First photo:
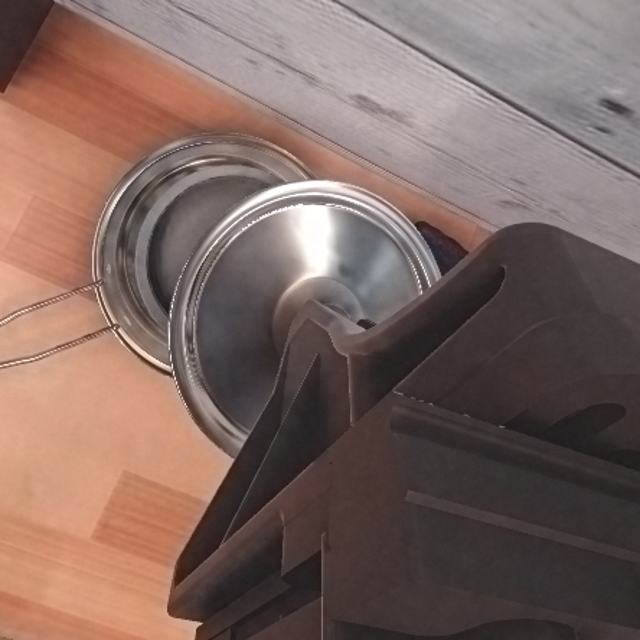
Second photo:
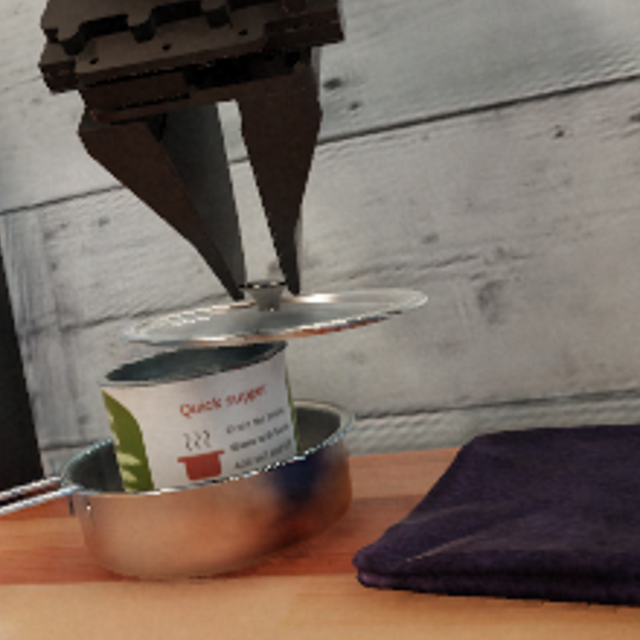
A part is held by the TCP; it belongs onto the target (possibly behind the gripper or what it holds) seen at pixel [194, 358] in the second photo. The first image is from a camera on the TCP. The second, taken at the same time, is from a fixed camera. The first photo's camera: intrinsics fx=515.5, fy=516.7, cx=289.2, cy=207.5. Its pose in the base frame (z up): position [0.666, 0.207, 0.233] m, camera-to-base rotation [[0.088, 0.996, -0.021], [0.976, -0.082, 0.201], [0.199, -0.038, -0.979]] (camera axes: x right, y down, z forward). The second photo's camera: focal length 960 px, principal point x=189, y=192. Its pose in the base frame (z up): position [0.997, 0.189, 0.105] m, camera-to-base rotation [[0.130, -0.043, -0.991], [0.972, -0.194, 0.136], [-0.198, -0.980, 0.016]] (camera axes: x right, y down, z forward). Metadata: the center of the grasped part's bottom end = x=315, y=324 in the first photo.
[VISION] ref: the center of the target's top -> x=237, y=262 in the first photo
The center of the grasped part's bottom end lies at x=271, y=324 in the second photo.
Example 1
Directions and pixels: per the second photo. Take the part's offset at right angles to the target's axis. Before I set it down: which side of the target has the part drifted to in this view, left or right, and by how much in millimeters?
Right, 26 millimeters
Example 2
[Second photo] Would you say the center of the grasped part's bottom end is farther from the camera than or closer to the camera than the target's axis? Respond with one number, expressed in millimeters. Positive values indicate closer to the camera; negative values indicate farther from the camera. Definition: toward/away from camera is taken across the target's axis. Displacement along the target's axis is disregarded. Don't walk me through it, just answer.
19
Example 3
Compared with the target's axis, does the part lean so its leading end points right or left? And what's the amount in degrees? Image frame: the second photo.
Left, 4°
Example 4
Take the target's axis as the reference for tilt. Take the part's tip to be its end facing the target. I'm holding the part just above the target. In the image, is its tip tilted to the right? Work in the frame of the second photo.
No
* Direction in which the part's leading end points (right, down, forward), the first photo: [-0.26, 0.04, 0.96]
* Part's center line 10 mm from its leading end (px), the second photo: x=267, y=292
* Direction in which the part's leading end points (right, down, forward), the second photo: [0.13, 0.99, -0.03]
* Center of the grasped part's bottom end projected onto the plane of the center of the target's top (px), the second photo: x=277, y=351
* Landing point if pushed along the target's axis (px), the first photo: x=309, y=319
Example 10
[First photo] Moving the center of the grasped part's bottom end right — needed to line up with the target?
No
